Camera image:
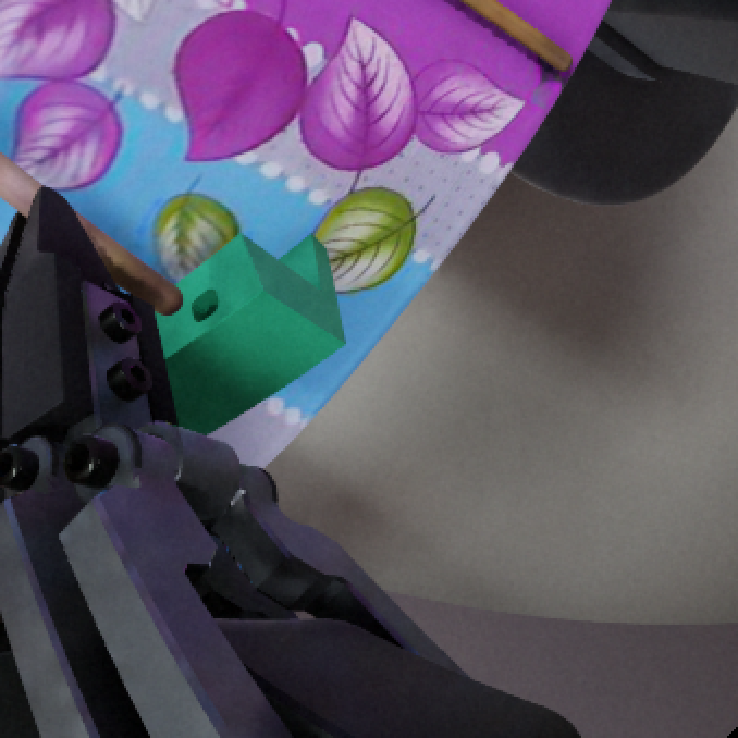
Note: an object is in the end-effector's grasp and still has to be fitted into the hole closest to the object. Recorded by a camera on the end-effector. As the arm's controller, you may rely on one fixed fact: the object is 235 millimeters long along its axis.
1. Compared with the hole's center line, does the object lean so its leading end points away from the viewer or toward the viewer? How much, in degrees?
11° toward
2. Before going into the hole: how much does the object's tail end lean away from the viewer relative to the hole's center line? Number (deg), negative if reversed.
+11
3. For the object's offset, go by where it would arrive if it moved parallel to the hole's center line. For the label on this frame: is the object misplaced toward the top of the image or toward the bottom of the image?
Bottom
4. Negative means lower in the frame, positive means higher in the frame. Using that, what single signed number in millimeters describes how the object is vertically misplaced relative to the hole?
-3.4 mm
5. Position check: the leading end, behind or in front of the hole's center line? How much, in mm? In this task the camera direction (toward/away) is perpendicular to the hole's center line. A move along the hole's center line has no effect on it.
2.2 mm in front
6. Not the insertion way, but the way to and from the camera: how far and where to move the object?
2.2 mm farther from the camera
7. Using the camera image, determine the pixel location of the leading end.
(177, 307)
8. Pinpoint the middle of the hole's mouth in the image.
(204, 305)
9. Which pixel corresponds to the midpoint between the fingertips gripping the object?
(48, 198)
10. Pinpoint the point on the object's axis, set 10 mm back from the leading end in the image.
(143, 282)
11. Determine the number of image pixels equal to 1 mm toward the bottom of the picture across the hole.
4.4
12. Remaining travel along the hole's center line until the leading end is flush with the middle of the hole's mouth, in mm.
8.3 mm
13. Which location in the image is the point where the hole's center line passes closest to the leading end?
(180, 290)
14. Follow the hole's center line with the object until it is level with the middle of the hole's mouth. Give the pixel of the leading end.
(202, 321)
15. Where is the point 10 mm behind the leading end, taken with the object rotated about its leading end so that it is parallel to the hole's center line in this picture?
(145, 288)
